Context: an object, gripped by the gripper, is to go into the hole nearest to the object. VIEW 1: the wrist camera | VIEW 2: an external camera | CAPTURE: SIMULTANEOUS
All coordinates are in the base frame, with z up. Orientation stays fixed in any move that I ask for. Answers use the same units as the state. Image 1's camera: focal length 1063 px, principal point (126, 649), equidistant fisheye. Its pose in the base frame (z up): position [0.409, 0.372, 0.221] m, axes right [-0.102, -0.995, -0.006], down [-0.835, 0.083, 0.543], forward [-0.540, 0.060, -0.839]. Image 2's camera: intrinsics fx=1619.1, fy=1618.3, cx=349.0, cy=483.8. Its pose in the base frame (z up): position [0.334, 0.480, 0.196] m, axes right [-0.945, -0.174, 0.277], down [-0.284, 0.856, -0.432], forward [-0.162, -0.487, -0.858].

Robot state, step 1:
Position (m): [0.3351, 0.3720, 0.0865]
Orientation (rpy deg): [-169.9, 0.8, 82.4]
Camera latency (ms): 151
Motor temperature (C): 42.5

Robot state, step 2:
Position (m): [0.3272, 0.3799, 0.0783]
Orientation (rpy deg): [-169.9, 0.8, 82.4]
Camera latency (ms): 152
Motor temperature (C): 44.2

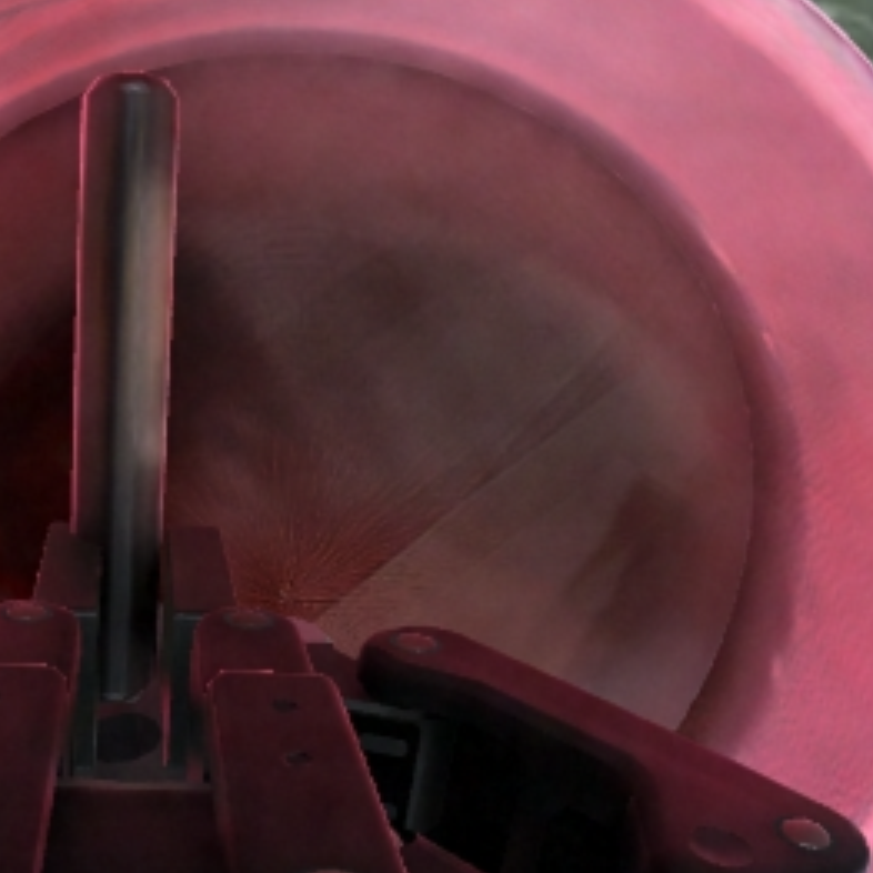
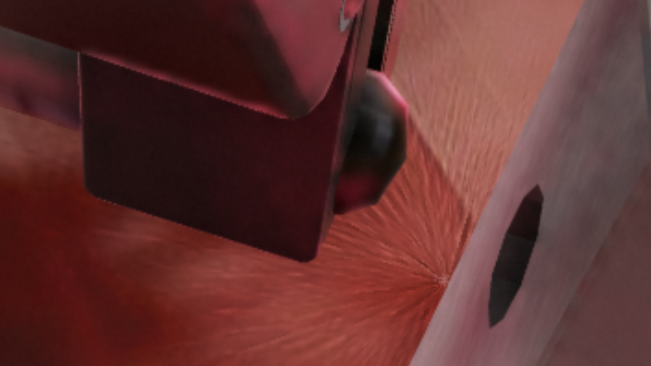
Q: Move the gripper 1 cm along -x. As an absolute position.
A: [0.3172, 0.3799, 0.0783]
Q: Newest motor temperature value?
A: 44.2 C
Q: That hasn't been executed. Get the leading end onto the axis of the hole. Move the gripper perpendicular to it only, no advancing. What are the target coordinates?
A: [0.3272, 0.3800, 0.0703]
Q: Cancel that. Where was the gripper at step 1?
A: [0.3351, 0.3720, 0.0865]
